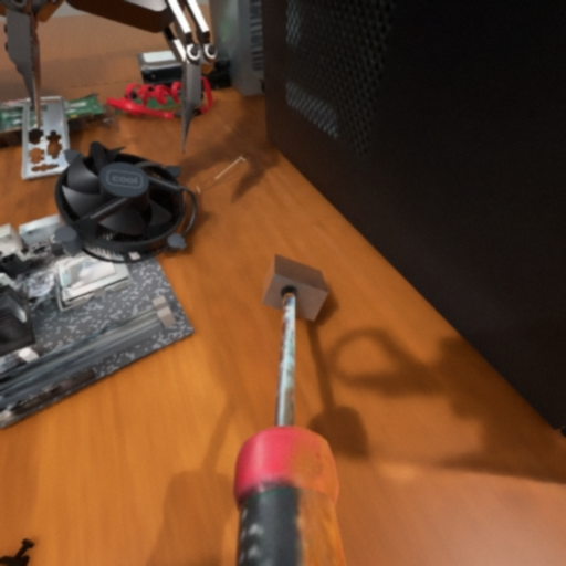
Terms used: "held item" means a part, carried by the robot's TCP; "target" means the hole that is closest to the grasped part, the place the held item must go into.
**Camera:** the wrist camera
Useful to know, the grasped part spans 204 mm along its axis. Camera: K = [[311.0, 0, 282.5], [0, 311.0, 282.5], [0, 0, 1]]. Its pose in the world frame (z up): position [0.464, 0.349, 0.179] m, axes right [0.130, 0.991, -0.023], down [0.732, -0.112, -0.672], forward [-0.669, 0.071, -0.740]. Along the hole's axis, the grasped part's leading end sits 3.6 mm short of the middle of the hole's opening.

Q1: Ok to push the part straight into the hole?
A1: Not yet. Swing the part's tail end 5 degrees toward the camera, pivoting on its leading end. Then push it straight in.
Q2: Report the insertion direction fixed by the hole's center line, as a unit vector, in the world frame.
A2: [-0.92, 0.09, -0.39]
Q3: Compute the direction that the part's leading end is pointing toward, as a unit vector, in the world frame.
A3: [-0.94, 0.11, -0.31]
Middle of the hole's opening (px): x=289, y=293
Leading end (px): x=289, y=296
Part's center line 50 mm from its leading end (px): x=292, y=355
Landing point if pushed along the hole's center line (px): x=289, y=293
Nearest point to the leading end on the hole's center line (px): x=289, y=295
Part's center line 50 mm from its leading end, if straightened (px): x=293, y=348
